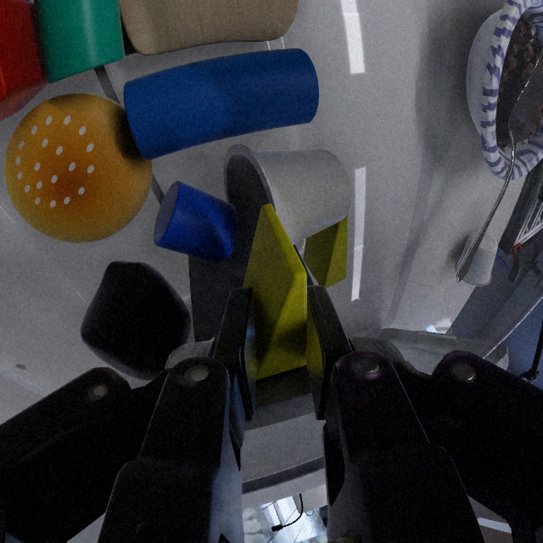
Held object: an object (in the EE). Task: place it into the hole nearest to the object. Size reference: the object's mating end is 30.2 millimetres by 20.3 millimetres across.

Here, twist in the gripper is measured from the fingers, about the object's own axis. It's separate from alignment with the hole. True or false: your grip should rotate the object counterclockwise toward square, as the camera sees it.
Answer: False
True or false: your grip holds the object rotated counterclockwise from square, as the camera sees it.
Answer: True
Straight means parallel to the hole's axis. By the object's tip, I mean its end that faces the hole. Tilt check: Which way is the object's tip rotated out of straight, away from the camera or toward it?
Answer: The tip is rotated 2° toward the camera.
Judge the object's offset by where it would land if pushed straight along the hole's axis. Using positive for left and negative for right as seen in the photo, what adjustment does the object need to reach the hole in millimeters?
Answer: +2.5 mm
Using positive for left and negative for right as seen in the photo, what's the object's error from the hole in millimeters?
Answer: -2.5 mm
